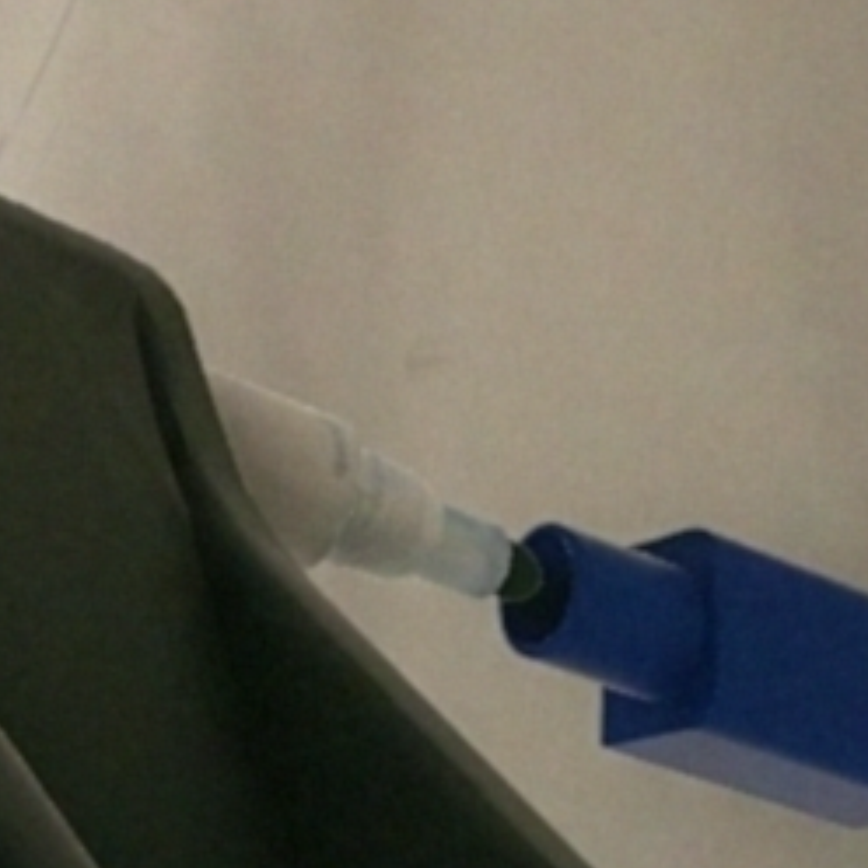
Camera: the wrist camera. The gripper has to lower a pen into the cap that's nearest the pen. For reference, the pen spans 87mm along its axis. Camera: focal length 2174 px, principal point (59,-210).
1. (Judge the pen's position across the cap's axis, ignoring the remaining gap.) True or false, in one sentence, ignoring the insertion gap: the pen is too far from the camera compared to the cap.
False, it is not too far from the camera.
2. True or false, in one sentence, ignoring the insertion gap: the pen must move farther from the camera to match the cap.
True, it must move farther from the camera.
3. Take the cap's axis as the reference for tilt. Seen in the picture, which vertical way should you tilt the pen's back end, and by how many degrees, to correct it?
Down, 1.7°
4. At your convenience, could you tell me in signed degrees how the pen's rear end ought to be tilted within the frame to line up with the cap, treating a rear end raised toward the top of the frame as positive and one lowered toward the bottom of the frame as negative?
-1.7°
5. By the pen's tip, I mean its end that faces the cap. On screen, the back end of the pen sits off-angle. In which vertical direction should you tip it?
Down
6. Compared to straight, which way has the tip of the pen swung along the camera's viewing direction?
Toward the camera
